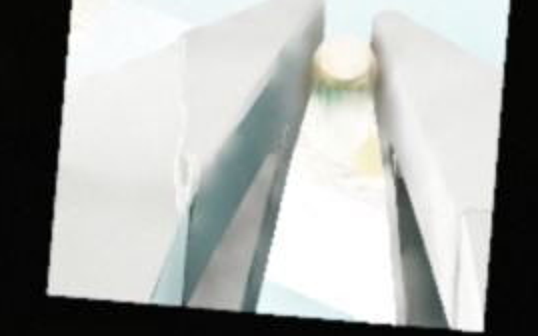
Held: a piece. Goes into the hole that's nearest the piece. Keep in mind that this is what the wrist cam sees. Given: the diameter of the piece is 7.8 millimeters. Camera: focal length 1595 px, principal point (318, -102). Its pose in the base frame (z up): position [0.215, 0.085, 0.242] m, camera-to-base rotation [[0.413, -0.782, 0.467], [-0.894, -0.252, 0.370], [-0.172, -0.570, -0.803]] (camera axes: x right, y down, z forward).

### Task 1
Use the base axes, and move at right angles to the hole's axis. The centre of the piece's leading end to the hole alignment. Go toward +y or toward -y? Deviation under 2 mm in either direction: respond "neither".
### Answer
-y
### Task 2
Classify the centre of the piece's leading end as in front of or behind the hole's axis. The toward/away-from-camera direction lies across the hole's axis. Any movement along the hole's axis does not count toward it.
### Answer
Behind
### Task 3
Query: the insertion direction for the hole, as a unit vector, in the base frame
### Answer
[0.00, 0.00, -1.00]
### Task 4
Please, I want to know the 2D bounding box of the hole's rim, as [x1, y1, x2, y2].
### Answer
[347, 122, 406, 177]
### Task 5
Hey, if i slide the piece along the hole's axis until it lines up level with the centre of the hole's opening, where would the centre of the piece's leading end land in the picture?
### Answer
(341, 148)
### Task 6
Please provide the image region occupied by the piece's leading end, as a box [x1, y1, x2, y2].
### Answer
[310, 111, 364, 162]
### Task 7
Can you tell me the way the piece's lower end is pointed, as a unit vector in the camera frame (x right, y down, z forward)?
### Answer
[-0.03, 0.52, 0.86]
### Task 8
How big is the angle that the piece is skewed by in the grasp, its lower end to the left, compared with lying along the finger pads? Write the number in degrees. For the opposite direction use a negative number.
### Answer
0
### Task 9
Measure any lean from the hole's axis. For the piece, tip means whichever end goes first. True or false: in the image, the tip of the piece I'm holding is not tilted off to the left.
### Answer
False
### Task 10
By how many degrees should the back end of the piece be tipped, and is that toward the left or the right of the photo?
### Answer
10°, toward the left.
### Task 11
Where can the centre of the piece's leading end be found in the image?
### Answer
(337, 136)
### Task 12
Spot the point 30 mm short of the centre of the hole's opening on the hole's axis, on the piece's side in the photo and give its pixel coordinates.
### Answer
(341, 38)
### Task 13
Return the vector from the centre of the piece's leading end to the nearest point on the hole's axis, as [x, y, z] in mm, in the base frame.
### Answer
[1.4, -4.6, 0.0]
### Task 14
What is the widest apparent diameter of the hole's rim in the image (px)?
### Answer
60
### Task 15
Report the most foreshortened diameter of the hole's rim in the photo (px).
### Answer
54
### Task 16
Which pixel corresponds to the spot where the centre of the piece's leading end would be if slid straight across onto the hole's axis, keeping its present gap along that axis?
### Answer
(373, 137)
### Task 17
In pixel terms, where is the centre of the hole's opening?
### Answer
(376, 149)
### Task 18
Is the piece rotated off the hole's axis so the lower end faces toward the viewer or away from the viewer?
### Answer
Away
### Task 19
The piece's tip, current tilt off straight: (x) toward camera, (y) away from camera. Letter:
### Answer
y
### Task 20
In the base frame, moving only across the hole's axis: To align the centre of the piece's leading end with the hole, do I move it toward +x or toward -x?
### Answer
+x
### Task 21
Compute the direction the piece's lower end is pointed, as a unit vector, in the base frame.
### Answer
[-0.02, 0.21, -0.98]
